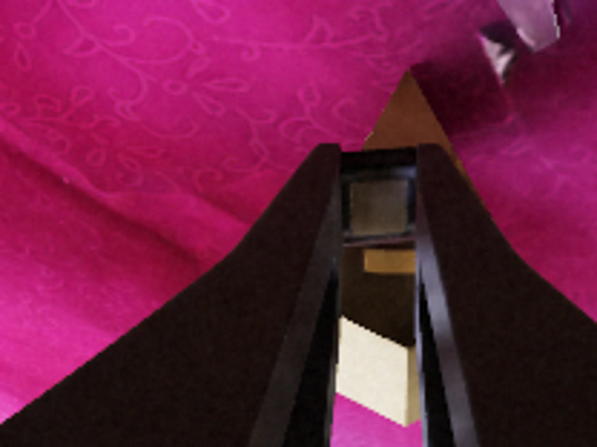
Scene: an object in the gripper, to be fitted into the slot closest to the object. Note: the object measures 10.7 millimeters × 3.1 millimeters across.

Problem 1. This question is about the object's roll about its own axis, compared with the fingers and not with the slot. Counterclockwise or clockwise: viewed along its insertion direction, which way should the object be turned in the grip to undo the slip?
It should be turned clockwise in the grip.

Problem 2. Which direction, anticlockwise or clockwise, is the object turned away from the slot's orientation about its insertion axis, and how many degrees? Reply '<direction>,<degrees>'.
anticlockwise,7.2

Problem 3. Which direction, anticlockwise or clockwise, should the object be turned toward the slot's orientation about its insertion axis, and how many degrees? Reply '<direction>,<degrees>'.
clockwise,7.2

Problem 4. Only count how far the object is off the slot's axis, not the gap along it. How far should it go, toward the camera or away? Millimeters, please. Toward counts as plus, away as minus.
+2.0 mm

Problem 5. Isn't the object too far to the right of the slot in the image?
No
